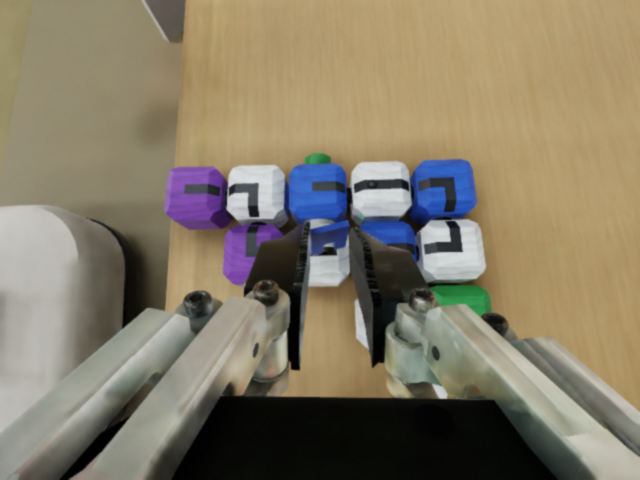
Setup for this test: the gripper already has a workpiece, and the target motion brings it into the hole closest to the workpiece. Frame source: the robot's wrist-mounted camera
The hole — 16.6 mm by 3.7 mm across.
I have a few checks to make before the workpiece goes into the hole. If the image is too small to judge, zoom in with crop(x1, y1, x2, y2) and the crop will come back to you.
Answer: crop(270, 180, 380, 290)
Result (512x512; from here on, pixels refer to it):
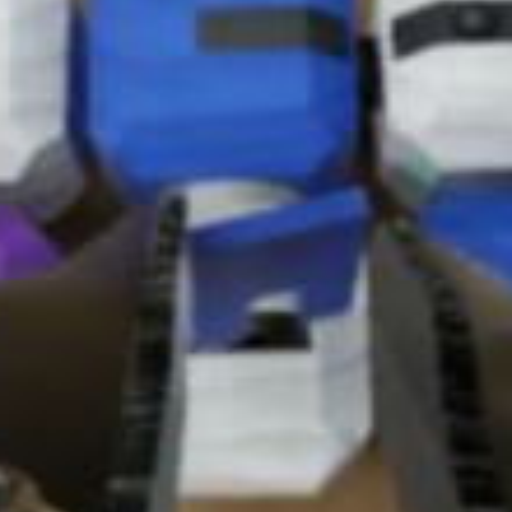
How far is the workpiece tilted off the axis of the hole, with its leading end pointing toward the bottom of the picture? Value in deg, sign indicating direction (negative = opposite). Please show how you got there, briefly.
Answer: Leading end at (268, 329)
20 mm back along its center line: (277, 233)
If it were straight, that would be at (266, 284)
The difference has a component of 52.3 px toward the top of the picture
At about 11.34 px/mm, that's 52.3 / 11.34 = 4.6 mm
Its upper end leans asin(4.6 / 20) = 13° that way, so its leading end points toward the bottom of the picture
Answer: +13
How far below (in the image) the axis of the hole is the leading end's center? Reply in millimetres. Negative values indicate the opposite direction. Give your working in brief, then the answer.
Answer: Leading end at (268, 329), hole at (226, 330)
Gap along the axis ≈ 3.7 mm
Pushed straight in, it lands at (268, 336)
Its miss has a component of 6.3 px toward the bottom of the picture
Scale that way ≈ 9.78 px/mm
Offset = 6.3 / 9.78 = 0.6 mm
Answer: +0.6
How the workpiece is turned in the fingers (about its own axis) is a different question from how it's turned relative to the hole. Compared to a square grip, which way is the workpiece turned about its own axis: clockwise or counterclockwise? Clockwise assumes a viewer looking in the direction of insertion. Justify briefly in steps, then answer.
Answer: Across its leading end, its midline runs from (194, 348) to (341, 310)
Square in the fingers, that would run from (191, 327) to (345, 331)
So it's rolled about 18° counterclockwise
Answer: Counterclockwise
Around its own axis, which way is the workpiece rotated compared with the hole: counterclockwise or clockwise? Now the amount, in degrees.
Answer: Counterclockwise, 16°
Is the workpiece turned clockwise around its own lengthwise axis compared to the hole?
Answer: No
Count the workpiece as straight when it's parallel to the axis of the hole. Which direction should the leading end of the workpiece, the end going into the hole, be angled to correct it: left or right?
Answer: right
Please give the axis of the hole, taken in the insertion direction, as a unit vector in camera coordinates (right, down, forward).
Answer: [0.03, 0.22, 0.97]
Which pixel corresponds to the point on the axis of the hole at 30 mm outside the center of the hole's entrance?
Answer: (213, 260)
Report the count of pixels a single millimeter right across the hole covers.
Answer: 9.9
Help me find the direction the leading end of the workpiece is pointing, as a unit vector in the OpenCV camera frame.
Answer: [-0.02, 0.44, 0.90]
